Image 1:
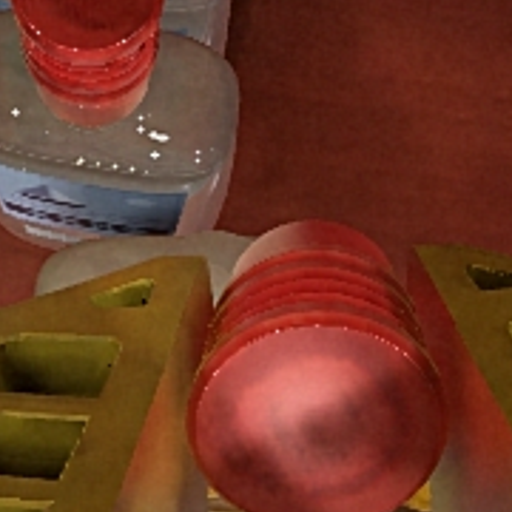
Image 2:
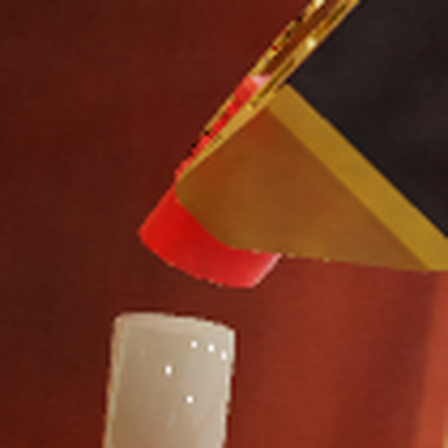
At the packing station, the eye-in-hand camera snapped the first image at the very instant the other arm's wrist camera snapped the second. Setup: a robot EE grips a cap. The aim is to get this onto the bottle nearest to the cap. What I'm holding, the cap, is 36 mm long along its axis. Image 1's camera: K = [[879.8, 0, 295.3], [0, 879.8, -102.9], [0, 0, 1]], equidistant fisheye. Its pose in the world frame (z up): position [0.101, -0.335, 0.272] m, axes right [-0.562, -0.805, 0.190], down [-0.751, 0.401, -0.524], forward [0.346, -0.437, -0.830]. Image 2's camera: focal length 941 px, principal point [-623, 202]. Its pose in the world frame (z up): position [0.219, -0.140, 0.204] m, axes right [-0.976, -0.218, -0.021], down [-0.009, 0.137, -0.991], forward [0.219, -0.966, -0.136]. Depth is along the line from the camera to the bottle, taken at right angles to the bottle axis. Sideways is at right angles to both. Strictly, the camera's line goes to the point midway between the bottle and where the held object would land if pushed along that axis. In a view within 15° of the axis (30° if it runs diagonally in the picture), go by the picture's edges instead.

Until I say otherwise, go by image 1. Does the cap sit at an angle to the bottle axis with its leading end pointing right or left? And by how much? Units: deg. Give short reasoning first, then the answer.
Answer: Leading end at [313, 298]
30 mm back along its center line: [316, 401]
If it were straight, that would be at [381, 263]
The difference has a component of 57.8 px left
At about 10.76 px/mm, that's 57.8 / 10.76 = 5.4 mm
Its back end leans asin(5.4 / 30) = 10° that way, so its leading end points right
=> Right, 10°
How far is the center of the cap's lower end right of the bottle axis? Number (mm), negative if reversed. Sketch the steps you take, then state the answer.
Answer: Leading end at [313, 298], bottle at [216, 296]
Gap along the axis ≈ 12.8 mm
Pushed straight on, it lands at [293, 307]
Its miss has a component of 77.2 px right
Scale that way ≈ 7.34 px/mm
Offset = 77.2 / 7.34 = 10.5 mm
=> +10.5
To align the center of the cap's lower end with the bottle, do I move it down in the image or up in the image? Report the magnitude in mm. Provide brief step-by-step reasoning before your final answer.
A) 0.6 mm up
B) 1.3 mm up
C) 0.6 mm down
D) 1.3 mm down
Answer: Leading end at [313, 298], bottle at [216, 296]
Gap along the axis ≈ 12.8 mm
Pushed straight on, it lands at [293, 307]
Its miss has a component of 9.4 px down in the image
Scale that way ≈ 7.13 px/mm
Offset = 9.4 / 7.13 = 1.3 mm
=> B
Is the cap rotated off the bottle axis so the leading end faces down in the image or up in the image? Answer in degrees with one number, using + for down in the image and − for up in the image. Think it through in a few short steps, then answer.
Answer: Leading end at [313, 298]
30 mm back along its center line: [316, 401]
If it were straight, that would be at [381, 263]
The difference has a component of 136.0 px down in the image
At about 10.63 px/mm, that's 136.0 / 10.63 = 12.8 mm
Its back end leans asin(12.8 / 30) = 25° that way, so its leading end points up in the image
=> -25
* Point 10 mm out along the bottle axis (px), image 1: [225, 287]
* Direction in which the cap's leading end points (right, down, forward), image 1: [0.01, 0.12, 0.99]
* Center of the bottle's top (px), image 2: [173, 325]
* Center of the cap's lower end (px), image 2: [196, 256]
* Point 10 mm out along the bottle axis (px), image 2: [177, 276]
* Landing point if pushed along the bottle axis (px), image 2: [190, 316]
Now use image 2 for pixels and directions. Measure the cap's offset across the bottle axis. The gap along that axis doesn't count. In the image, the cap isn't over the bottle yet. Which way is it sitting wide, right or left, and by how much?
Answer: Right, 2.5 mm
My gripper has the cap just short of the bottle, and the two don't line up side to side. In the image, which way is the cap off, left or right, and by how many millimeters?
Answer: Right, 2.5 mm
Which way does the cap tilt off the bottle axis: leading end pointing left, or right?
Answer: Left
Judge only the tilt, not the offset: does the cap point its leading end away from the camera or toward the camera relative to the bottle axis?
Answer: Away
